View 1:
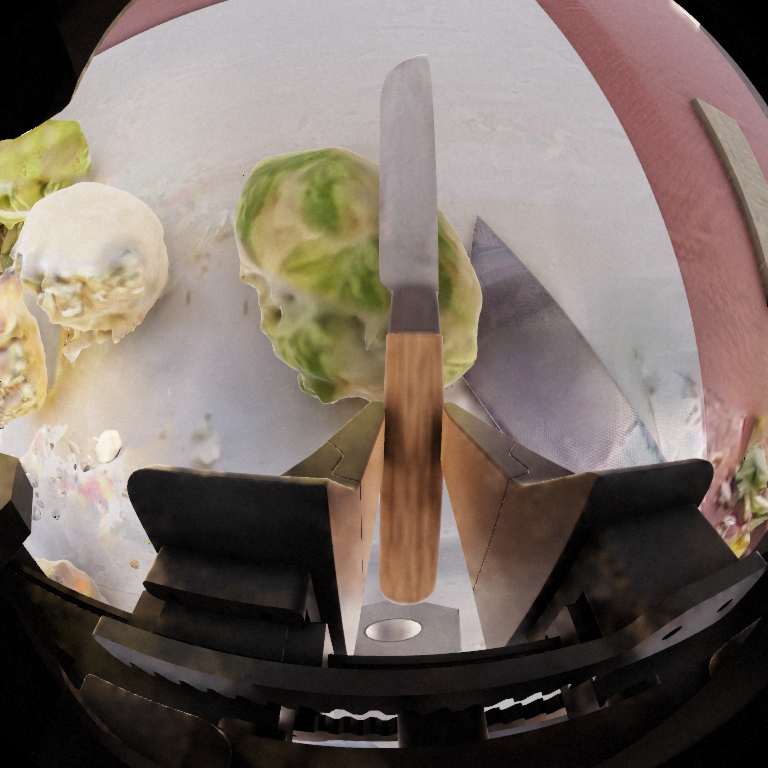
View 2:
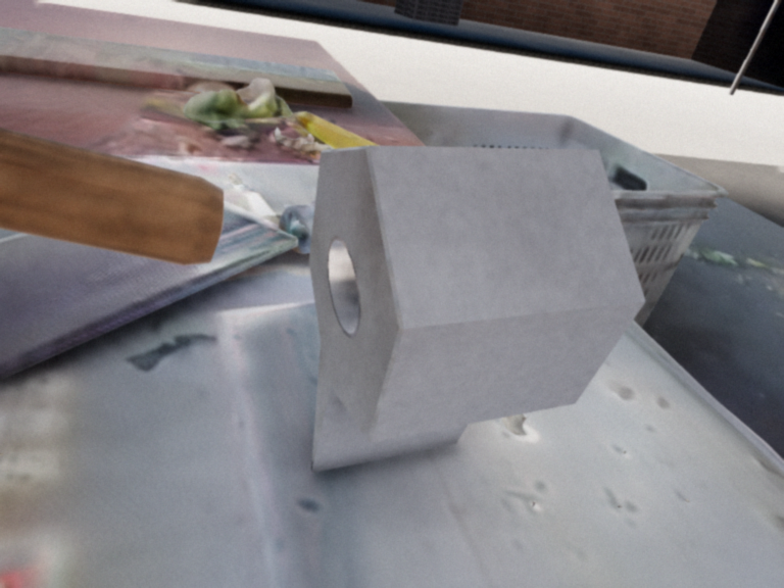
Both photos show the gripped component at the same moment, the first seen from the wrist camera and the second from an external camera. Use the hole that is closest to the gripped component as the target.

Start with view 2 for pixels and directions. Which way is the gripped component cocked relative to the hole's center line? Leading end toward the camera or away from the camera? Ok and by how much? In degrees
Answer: Away, 3 degrees
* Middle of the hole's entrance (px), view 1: [393, 629]
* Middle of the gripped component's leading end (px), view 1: [407, 595]
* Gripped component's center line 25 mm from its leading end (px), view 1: [409, 543]
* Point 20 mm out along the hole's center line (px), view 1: [389, 591]
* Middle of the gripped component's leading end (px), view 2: [221, 226]
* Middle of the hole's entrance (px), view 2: [342, 286]
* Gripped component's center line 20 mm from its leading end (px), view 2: [107, 201]
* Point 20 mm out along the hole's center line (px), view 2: [246, 293]
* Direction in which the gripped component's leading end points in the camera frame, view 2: [0.89, 0.18, 0.41]
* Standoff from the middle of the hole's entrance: 23.7 mm
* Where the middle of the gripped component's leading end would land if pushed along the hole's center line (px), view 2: [338, 222]
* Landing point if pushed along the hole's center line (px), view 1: [411, 643]
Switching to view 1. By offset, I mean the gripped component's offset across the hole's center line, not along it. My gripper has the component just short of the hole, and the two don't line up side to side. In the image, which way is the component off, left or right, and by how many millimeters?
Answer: Right, 6.7 mm
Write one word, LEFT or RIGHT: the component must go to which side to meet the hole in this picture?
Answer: LEFT
